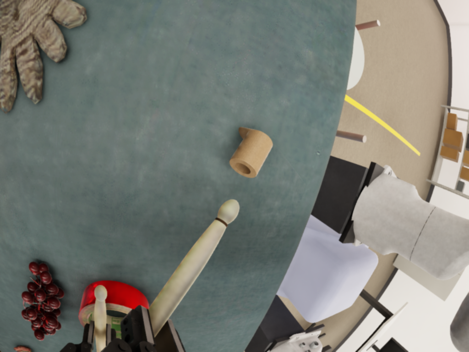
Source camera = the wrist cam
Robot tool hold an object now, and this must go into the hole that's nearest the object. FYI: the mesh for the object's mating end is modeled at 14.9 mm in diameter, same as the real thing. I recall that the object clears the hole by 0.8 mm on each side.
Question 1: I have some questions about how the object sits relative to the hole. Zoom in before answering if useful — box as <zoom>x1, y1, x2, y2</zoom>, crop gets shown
<zoom>180, 150, 310, 280</zoom>
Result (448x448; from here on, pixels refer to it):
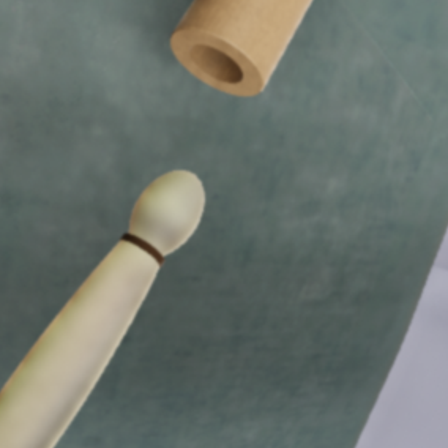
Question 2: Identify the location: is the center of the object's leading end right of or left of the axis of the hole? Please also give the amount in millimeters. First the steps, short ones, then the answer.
Leading end at (192, 175), hole at (215, 64)
Gap along the axis ≈ 33.5 mm
Pushed straight in, it lands at (254, 66)
Its miss has a component of 34.9 px right
Scale that way ≈ 3.79 px/mm
Offset = 34.9 / 3.79 = 9.2 mm
So: Right, 9.2 mm
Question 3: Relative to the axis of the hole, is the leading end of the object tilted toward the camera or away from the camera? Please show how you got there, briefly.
If it were straight, the object would be seen about 73° from end-on
It's seen about 69° from end-on
Its tail end leans 73 - 69 = 4° toward the camera, so its leading end points away from the camera
So: Away
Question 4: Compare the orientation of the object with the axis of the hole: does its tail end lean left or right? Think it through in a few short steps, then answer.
Leading end at (192, 175)
50 mm back along its center line: (74, 350)
If it were straight, that would be at (85, 357)
The difference has a component of 12.8 px left
At about 4.52 px/mm, that's 12.8 / 4.52 = 2.8 mm
Its tail end leans asin(2.8 / 50) = 3° that way, so its leading end points right
So: Left
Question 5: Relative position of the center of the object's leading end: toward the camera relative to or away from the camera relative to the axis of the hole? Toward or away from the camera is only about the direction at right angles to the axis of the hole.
Toward
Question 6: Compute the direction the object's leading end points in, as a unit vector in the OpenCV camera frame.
[0.52, -0.73, 0.44]
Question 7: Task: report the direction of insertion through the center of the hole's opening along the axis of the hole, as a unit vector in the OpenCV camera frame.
[0.48, -0.78, 0.39]
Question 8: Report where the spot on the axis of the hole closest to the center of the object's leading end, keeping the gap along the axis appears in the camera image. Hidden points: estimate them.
(154, 166)
